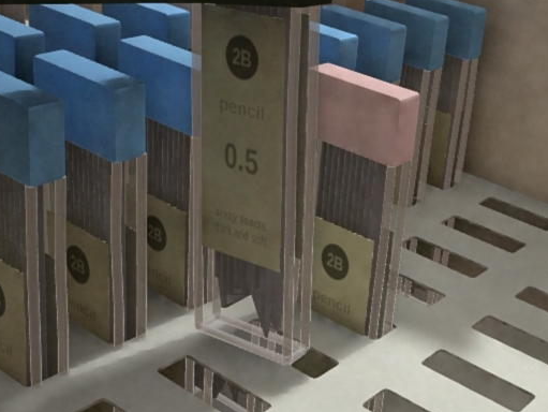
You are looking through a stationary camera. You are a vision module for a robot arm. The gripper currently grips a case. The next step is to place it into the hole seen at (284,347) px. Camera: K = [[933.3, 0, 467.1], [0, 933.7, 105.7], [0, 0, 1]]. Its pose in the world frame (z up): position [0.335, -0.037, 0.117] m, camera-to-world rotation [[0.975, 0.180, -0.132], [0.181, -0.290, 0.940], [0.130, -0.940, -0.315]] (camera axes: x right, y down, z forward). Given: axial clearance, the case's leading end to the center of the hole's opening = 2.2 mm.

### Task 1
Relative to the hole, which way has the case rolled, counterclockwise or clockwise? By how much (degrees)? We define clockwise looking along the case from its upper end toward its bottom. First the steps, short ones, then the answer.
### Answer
Across its bottom, its midline runs from (204, 322) to (299, 359)
Matched to the hole, that would run from (208, 320) to (296, 362)
So it's rolled about 5° counterclockwise
Answer: counterclockwise, 5°
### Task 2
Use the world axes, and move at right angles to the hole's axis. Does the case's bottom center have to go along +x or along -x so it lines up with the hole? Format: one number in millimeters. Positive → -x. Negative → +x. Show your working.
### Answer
Move right ≈ 5.0 mm, along [0.94, 0.34, 0.00]
Move to the far side ≈ 1.7 mm, along [-0.34, 0.94, 0.00]
x: 5.0 × 0.94 + 1.7 × -0.34 = 4.1 mm
Answer: -4.1
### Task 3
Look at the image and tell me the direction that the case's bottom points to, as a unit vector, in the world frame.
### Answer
[0.06, -0.03, -1.00]
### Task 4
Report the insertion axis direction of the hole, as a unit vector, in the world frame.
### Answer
[0.00, 0.00, -1.00]
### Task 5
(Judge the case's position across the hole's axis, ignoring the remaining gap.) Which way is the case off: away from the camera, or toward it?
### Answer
toward
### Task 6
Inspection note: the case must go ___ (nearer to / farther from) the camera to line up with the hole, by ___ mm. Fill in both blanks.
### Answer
Farther from, 1.7 mm
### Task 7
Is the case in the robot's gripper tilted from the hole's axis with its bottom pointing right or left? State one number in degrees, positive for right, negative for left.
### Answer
+3
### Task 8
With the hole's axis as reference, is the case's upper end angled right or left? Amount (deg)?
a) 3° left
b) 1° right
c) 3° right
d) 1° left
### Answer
a
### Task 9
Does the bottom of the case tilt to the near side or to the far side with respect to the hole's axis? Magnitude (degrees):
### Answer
near side, 3°
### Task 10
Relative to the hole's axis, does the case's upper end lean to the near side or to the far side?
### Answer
far side
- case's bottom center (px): (251, 340)
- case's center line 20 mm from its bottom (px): (252, 215)
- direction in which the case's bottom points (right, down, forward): [-0.08, 0.96, 0.28]
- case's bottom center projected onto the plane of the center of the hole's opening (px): (250, 353)
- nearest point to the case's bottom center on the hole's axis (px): (285, 334)
